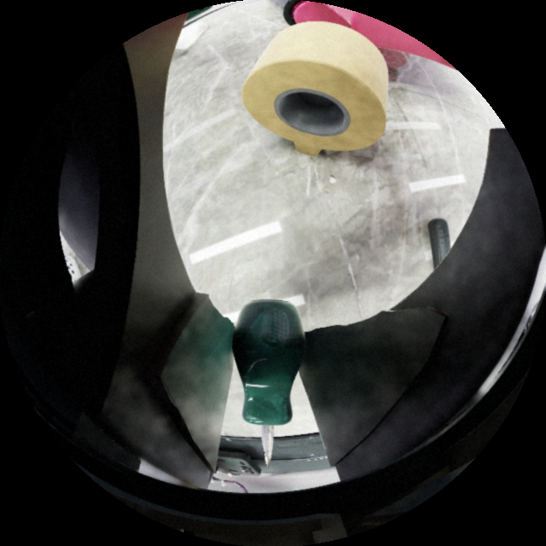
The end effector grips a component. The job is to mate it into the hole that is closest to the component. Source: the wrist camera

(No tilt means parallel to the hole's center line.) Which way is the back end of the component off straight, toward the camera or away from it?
Toward the camera, by 29°.

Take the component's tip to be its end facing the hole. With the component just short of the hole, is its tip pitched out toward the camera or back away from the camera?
Back away from the camera

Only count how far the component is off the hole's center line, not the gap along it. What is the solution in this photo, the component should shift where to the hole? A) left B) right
A

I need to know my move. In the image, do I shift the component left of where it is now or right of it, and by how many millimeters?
Left of it, 6.8 mm

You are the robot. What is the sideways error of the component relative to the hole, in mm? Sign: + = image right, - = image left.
+6.8 mm

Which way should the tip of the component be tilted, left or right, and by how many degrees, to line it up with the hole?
Right, 15 degrees

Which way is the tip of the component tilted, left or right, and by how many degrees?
Left, 15 degrees

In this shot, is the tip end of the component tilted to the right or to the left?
It's tilted to the left.
